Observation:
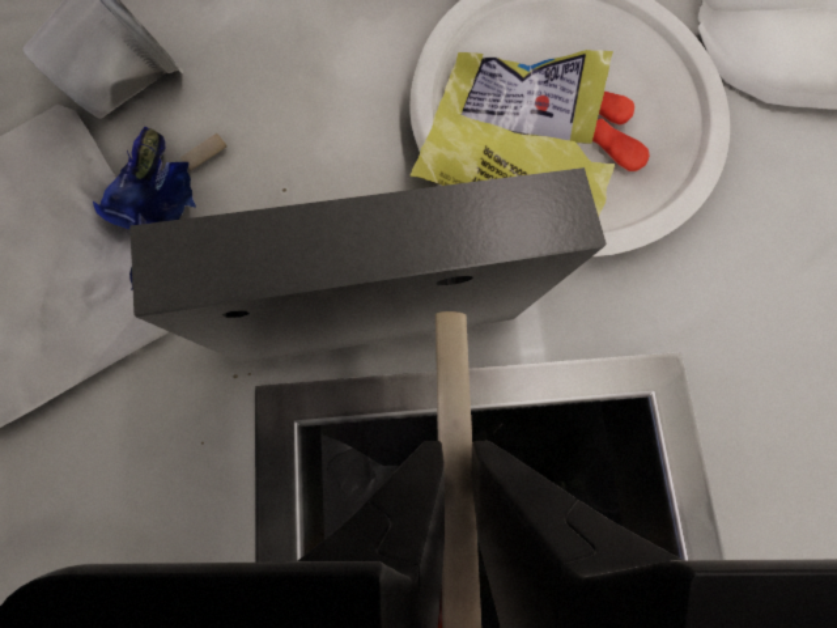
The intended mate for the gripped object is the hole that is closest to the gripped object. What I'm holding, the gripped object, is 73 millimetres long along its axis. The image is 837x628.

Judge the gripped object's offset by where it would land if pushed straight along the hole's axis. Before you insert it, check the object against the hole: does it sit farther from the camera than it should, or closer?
Closer

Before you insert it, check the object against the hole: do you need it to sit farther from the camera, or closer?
Farther

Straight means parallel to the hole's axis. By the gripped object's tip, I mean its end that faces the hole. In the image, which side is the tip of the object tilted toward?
Right

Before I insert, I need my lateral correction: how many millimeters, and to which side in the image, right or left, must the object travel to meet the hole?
2.9 mm, right

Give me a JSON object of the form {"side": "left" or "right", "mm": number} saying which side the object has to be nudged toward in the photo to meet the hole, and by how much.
{"side": "right", "mm": 2.9}

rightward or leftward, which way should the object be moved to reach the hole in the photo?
rightward

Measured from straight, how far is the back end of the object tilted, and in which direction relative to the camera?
10°, toward the camera

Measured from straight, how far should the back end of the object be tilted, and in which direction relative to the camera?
10°, away from the camera
